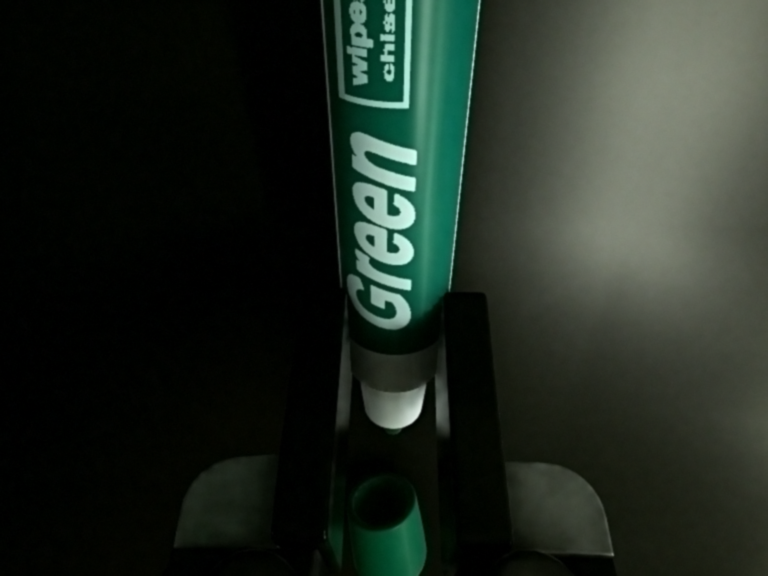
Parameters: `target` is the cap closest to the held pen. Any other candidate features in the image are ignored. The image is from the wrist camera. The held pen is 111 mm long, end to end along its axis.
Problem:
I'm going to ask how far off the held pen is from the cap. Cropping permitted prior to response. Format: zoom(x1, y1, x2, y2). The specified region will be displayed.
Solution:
zoom(190, 190, 570, 570)
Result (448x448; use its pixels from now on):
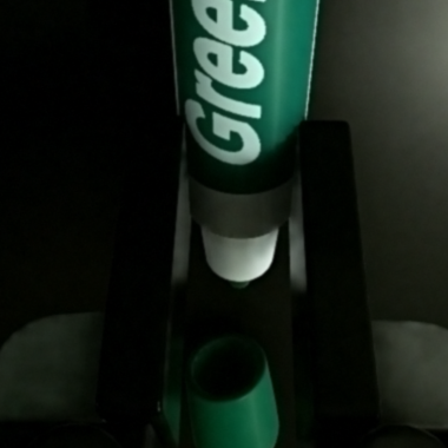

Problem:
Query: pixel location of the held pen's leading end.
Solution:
[238, 281]

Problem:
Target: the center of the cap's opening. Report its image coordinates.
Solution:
[225, 365]

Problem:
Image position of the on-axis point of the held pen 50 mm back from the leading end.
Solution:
[242, 35]

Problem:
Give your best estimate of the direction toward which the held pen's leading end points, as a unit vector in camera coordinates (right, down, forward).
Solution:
[0.00, 0.77, 0.64]

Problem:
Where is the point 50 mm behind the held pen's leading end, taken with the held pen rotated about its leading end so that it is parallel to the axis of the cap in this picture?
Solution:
[182, 19]

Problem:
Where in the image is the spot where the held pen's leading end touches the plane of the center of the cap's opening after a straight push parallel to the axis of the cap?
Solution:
[258, 371]

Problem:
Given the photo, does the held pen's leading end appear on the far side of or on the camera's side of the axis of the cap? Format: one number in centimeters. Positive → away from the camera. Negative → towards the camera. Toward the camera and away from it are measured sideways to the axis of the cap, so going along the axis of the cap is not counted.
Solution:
-0.32

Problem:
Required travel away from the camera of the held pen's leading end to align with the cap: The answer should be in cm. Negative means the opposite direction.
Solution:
0.32

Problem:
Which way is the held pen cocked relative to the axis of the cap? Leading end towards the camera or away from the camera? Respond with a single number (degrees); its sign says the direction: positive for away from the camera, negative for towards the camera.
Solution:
7.7

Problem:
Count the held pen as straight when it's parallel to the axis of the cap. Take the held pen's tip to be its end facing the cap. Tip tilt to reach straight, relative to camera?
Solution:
7.7° toward the camera.

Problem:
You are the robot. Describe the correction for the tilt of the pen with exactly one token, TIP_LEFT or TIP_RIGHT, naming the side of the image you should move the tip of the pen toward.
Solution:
TIP_RIGHT

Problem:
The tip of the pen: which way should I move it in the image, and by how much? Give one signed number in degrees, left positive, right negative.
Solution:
-7.8°
